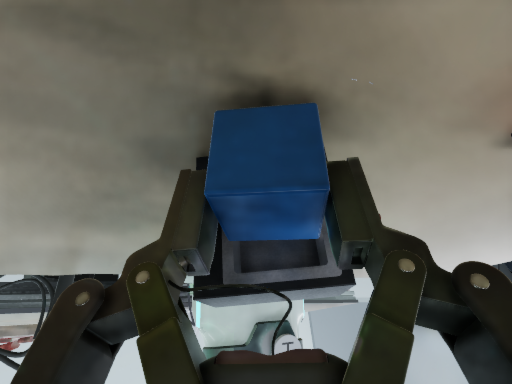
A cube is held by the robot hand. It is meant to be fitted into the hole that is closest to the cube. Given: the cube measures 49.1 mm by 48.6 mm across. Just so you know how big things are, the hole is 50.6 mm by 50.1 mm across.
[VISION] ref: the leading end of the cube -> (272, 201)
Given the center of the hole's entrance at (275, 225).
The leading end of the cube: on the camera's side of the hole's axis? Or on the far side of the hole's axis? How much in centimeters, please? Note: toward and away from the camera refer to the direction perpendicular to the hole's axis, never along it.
1.24 cm to the far side
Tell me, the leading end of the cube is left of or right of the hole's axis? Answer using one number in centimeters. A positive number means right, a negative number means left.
-0.07
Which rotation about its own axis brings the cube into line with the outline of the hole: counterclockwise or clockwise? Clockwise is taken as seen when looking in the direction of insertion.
Counterclockwise
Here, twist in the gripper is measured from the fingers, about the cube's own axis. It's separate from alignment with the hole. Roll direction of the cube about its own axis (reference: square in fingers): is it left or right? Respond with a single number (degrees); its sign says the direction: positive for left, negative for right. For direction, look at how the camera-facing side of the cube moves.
2
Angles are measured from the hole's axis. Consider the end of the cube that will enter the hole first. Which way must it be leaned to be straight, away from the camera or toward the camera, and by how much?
Away from the camera, 5°
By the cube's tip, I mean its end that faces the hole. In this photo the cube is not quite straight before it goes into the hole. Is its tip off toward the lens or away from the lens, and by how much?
Toward the lens, 5°
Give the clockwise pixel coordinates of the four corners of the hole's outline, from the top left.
(230, 191), (312, 182), (328, 264), (234, 274)
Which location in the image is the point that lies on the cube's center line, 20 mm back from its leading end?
(269, 182)
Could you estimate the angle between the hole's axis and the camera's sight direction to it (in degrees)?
20
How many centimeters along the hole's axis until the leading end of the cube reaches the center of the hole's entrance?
0.59 cm
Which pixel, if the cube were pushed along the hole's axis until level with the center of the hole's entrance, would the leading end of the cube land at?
(272, 205)
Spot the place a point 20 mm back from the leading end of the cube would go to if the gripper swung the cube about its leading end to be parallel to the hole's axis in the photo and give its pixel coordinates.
(270, 185)
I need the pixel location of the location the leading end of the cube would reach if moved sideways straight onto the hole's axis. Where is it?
(275, 221)
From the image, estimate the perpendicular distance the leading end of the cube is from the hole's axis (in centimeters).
1.24
